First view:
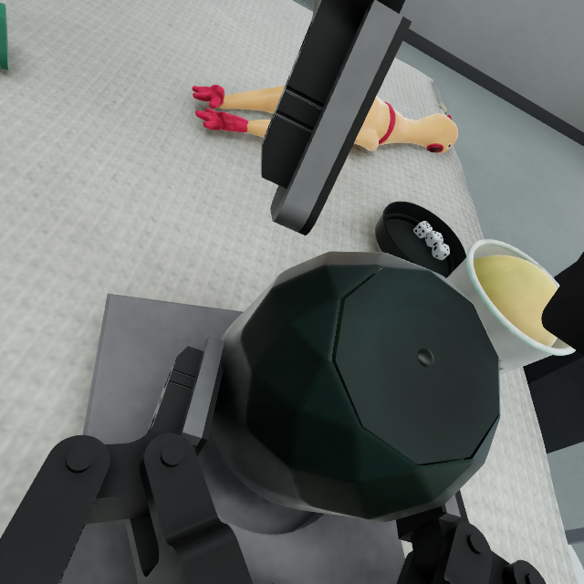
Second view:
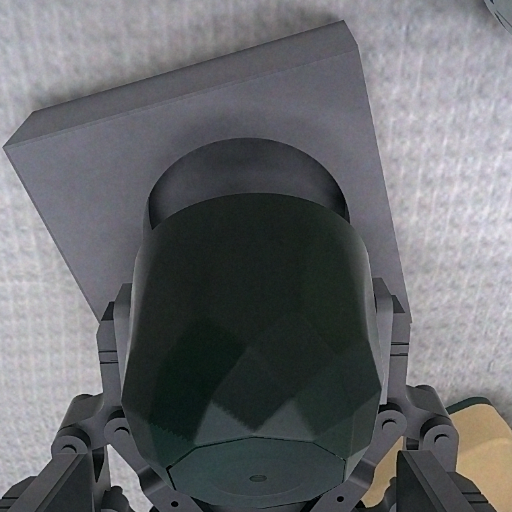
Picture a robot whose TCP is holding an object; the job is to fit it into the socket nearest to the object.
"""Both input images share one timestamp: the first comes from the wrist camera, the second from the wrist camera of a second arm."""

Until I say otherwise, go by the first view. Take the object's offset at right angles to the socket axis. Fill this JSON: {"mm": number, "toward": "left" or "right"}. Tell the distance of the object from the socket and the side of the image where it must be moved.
{"mm": 3, "toward": "left"}
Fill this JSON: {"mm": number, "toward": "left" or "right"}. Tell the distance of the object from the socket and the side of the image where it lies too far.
{"mm": 3, "toward": "right"}
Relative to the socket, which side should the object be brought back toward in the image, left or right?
Left
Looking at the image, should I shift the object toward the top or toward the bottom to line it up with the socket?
Shift it toward the bottom of the image.
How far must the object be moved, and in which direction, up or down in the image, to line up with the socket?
3 mm down
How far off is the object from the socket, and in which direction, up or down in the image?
3 mm up
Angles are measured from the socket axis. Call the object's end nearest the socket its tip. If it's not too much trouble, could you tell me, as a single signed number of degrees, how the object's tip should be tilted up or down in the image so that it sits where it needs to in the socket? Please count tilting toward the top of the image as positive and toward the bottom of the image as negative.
-16°
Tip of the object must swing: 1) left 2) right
1
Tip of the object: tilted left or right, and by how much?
Right by 2°
